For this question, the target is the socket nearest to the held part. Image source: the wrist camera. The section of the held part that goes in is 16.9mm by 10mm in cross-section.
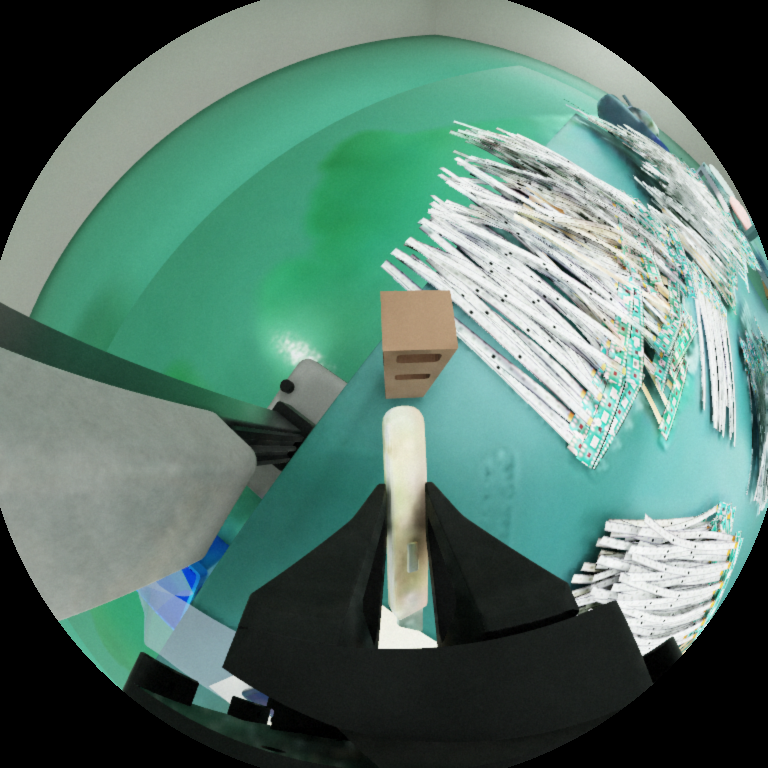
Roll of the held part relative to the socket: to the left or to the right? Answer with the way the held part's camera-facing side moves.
Right

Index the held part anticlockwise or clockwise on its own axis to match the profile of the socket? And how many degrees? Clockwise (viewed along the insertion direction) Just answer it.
20 degrees anticlockwise
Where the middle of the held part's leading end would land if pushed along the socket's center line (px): (400, 362)
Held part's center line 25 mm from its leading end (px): (404, 466)
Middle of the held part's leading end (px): (402, 406)
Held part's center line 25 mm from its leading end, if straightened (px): (405, 466)
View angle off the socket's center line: 73 degrees
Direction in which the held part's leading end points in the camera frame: [-0.03, -0.98, 0.21]

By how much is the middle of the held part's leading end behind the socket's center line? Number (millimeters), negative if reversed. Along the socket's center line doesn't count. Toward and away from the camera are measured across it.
3.4

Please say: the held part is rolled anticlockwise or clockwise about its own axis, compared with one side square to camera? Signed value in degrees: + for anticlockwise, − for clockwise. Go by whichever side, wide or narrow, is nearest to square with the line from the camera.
-24
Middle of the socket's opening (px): (418, 358)

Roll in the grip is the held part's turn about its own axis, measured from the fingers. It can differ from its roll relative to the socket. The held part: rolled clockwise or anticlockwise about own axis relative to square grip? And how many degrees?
23 degrees clockwise
